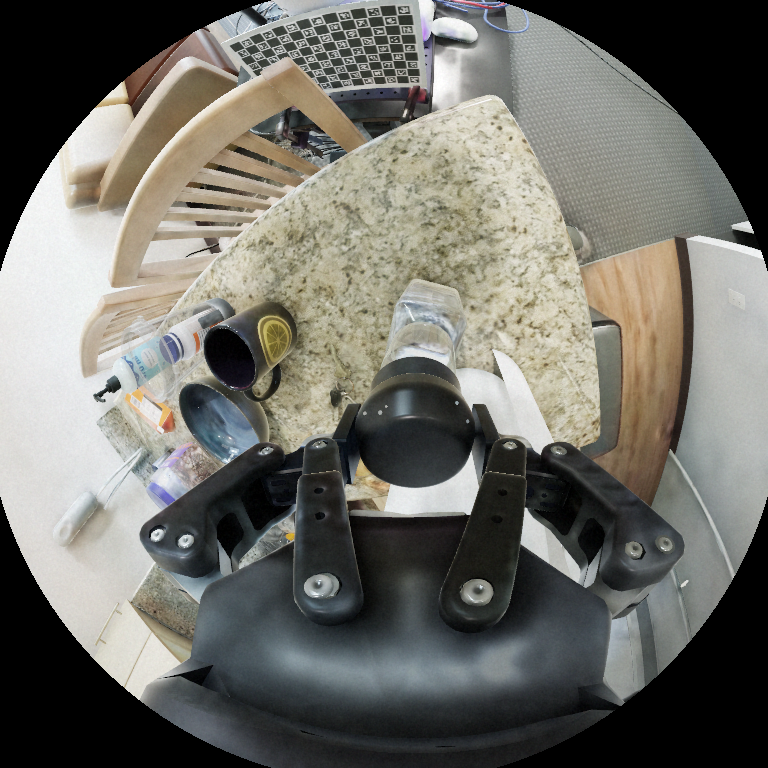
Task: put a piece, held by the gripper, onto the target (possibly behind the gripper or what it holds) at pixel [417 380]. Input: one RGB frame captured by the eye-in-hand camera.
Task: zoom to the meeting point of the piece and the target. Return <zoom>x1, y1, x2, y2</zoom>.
<zoom>320, 310, 500, 490</zoom>
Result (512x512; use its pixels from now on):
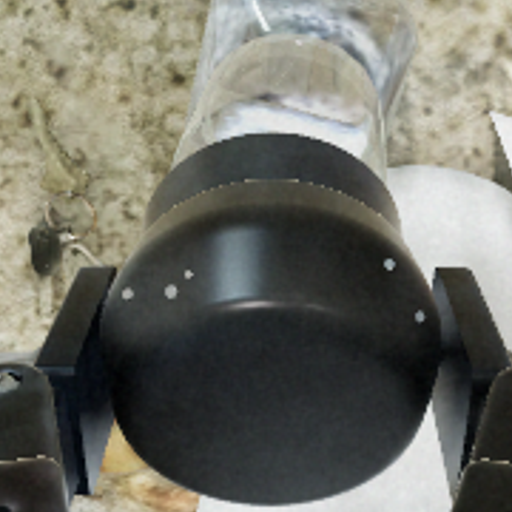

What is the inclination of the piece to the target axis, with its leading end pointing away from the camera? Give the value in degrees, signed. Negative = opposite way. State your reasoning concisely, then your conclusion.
Leading end at (271, 247)
30 mm back along its center line: (270, 364)
If it were straight, that would be at (251, 354)
The difference has a component of 7.2 px away from the camera
At about 4.94 px/mm, that's 7.2 / 4.94 = 1.5 mm
Its back end leans asin(1.5 / 30) = 3° that way, so its leading end points towards the camera
Answer: -3

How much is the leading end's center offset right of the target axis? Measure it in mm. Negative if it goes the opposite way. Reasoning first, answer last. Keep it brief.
Leading end at (271, 247), target at (276, 200)
Gap along the axis ≈ 16.4 mm
Pushed straight on, it lands at (279, 202)
Its miss has a component of 4.0 px right
Scale that way ≈ 5.01 px/mm
Offset = 4.0 / 5.01 = 0.8 mm
Answer: 0.8

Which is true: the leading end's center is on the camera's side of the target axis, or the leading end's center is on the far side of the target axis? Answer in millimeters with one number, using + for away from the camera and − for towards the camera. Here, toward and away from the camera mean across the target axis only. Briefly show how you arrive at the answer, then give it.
Leading end at (271, 247), target at (276, 200)
Gap along the axis ≈ 16.4 mm
Pushed straight on, it lands at (279, 202)
Its miss has a component of 1.5 px away from the camera
Scale that way ≈ 4.35 px/mm
Offset = 1.5 / 4.35 = 0.3 mm
Answer: 0.3

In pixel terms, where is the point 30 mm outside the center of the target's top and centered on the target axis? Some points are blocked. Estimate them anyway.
(259, 288)

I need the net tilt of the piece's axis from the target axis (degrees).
7
